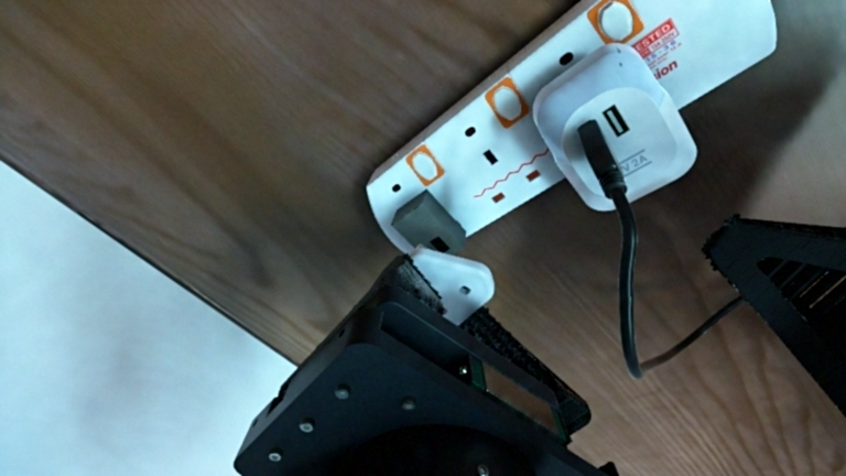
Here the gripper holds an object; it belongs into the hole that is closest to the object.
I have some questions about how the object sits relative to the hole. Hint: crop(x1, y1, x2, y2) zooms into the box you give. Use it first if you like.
crop(360, 200, 480, 320)
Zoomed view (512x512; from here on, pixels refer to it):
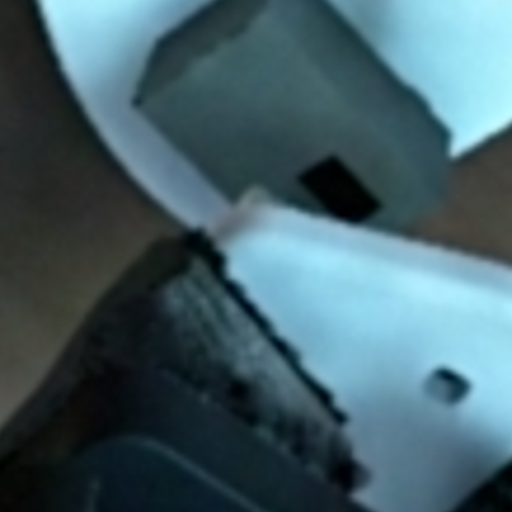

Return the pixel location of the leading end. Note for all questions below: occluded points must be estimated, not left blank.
(273, 203)

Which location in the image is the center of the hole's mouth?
(340, 192)

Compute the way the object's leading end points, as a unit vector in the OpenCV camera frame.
[0.15, -0.57, 0.81]

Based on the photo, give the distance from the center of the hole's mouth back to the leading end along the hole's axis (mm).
11.9

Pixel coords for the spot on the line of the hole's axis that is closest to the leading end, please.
(328, 248)

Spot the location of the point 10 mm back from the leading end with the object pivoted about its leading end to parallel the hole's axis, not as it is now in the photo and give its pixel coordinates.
(260, 254)

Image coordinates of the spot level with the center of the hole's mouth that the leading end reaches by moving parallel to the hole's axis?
(287, 148)

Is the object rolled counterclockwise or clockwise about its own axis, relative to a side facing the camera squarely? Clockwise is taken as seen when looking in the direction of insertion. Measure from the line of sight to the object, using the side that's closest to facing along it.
clockwise

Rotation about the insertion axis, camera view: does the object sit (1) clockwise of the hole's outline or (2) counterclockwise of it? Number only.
2

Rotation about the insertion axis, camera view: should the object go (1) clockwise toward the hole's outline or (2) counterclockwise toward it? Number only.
1

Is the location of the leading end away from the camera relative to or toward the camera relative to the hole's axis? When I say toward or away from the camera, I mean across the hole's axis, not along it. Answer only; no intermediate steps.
toward

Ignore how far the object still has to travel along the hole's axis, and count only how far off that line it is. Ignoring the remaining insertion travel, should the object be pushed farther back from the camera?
Yes.

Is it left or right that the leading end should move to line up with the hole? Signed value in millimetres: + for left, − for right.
-8.1
